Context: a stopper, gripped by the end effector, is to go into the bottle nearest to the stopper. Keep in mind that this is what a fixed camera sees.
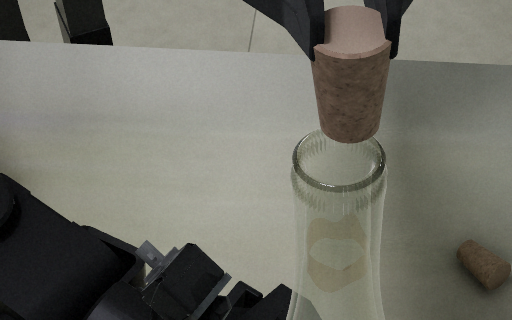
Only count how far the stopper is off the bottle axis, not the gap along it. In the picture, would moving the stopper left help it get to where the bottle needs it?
Yes

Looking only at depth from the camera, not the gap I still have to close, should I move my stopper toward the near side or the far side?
Toward the far side.
